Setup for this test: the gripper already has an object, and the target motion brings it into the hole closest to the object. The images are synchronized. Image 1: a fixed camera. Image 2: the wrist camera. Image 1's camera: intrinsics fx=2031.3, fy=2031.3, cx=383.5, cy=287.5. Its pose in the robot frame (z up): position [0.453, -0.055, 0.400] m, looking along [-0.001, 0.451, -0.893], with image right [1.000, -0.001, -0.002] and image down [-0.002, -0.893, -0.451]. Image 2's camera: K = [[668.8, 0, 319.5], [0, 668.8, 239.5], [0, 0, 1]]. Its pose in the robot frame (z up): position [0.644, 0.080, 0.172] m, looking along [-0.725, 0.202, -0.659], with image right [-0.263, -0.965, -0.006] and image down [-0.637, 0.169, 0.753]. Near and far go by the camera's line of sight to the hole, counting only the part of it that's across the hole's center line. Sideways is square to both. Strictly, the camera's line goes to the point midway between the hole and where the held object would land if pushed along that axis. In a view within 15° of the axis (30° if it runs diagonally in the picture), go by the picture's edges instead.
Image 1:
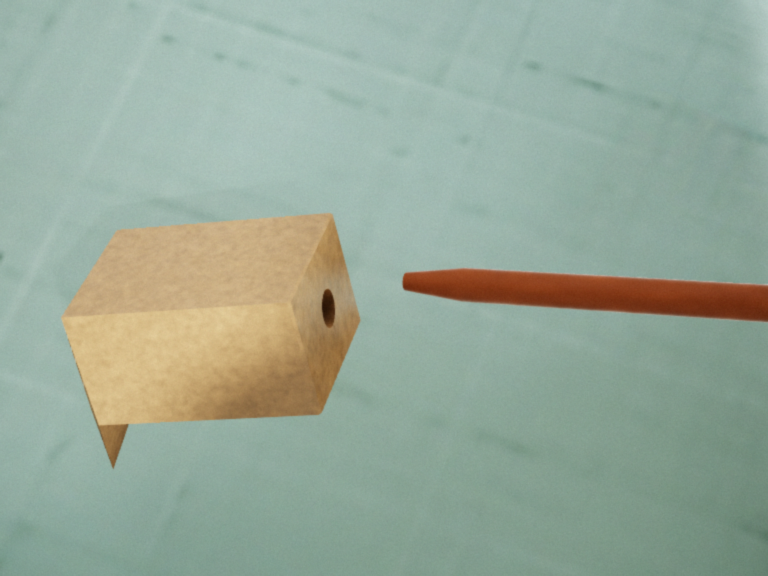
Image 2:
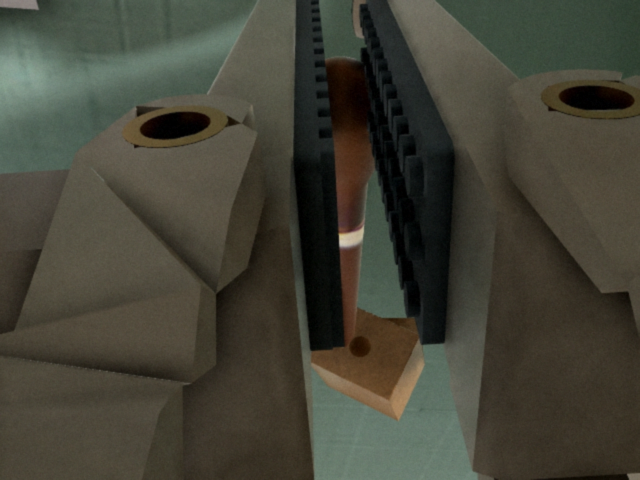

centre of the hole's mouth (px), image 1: [328, 308]
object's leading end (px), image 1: [405, 281]
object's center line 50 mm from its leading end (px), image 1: [657, 294]
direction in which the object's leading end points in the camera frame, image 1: [-0.92, -0.05, 0.38]
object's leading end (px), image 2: [344, 342]
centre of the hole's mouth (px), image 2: [360, 346]
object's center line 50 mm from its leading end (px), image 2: [343, 295]
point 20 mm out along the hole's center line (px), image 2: [352, 331]
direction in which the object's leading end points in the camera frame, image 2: [0.04, 0.39, 0.92]
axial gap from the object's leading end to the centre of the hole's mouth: 16 mm
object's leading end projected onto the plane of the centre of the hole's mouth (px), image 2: [350, 353]
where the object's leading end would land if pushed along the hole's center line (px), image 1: [326, 286]

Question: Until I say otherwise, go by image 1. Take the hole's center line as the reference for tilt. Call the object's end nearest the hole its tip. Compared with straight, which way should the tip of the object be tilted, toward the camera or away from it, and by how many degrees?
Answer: Toward the camera, 5°

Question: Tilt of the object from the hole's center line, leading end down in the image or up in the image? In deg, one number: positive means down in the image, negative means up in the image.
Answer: -6

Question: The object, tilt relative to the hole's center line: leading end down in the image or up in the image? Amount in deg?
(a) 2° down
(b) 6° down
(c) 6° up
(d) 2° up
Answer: c
